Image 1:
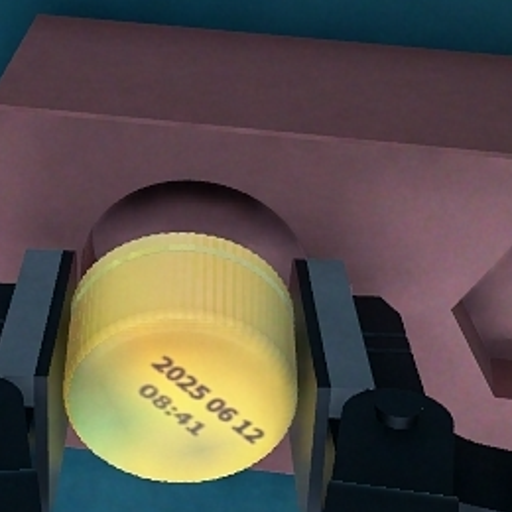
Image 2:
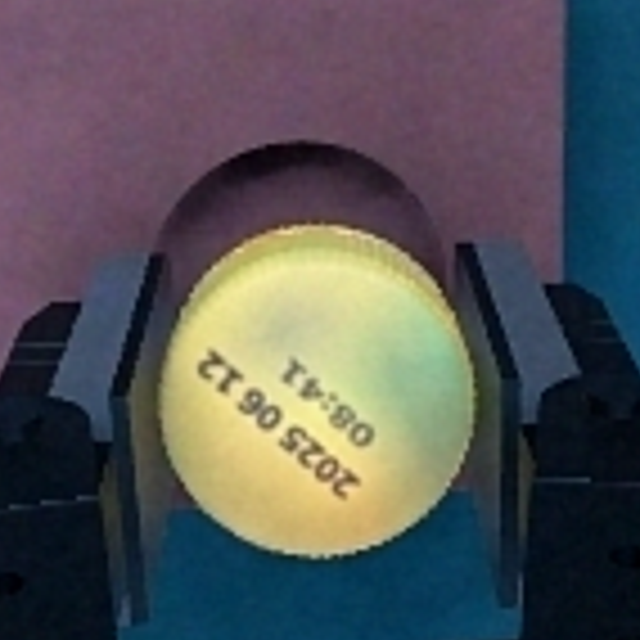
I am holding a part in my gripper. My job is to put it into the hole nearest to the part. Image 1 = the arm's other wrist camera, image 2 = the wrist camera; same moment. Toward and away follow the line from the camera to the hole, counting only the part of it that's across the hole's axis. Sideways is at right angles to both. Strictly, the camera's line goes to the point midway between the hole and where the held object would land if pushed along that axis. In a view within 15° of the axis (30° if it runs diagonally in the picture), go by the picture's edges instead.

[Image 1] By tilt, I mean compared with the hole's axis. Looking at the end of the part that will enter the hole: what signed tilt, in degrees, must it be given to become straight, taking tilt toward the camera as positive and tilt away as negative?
-5°
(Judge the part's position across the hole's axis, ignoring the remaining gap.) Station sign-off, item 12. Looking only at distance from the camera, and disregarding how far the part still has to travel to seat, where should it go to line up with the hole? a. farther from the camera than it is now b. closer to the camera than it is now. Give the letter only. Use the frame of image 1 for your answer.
a
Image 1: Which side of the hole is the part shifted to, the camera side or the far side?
The camera side, 4 mm.
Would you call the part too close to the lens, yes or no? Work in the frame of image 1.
Yes
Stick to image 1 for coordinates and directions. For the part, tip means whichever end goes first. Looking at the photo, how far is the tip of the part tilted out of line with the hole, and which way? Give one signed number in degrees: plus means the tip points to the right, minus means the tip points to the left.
-7°
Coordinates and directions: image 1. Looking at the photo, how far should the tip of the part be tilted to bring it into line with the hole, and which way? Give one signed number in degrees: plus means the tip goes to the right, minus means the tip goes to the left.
7°
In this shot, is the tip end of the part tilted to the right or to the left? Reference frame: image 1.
It's tilted to the left.
